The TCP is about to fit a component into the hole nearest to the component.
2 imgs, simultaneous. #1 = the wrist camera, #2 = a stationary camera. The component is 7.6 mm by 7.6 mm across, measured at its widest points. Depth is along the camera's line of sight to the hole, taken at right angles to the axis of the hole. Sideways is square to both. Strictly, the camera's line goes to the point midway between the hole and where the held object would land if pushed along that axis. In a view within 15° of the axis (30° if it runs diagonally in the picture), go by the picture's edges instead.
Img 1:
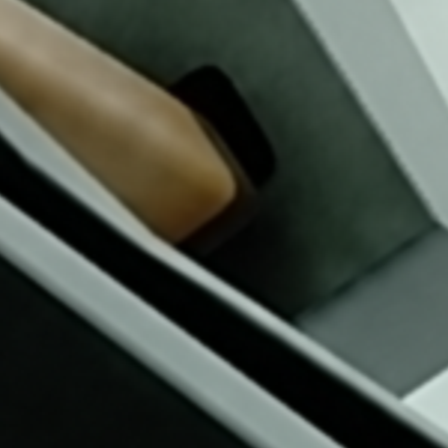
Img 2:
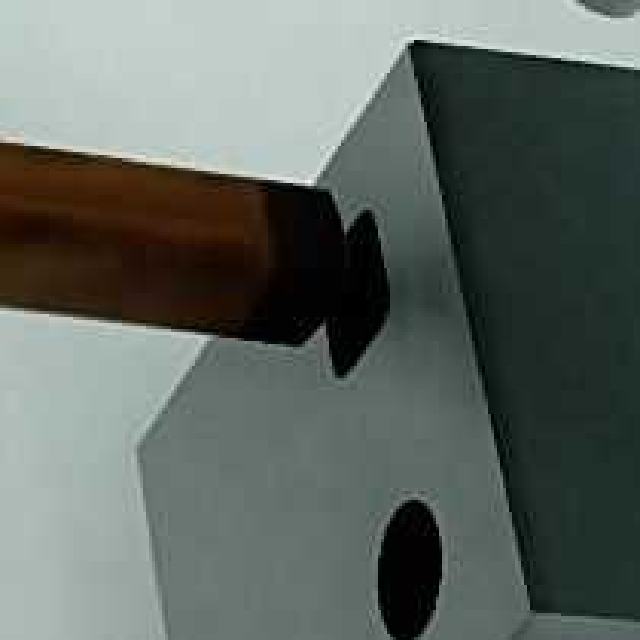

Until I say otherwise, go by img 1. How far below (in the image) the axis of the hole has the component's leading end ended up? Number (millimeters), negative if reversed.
2.5
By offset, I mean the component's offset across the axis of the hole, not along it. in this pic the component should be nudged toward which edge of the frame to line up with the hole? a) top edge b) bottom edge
a
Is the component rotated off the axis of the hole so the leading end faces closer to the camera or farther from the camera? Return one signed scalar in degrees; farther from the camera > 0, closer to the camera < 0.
1.3
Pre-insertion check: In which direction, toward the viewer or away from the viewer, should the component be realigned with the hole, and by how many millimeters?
Away from the viewer, 2.6 mm
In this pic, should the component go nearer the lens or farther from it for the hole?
Farther
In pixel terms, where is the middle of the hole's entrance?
(193,150)
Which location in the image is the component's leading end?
(186,197)
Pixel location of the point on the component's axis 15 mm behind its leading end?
(95,146)
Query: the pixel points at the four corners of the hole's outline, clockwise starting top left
(103,133), (214,55), (285,167), (171,246)
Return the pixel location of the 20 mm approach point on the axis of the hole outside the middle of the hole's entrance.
(65,74)
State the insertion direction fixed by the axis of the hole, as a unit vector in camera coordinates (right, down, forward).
[0.45, 0.32, 0.84]
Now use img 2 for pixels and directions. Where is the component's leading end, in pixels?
(326,269)
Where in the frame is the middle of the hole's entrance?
(353,294)
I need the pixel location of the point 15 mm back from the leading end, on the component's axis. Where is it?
(88,237)
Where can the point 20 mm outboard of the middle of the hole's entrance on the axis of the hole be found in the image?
(39,258)
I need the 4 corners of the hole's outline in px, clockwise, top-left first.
(370,198), (393,311), (337,389), (315,277)
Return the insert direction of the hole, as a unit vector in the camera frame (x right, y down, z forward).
[0.95, 0.09, 0.30]
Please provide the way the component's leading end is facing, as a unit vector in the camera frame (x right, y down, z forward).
[0.94, 0.11, 0.31]
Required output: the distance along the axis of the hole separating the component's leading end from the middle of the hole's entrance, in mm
3.5 mm
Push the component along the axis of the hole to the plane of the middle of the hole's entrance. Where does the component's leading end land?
(380,275)
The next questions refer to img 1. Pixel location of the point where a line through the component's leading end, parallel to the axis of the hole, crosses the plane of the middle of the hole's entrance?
(207,209)
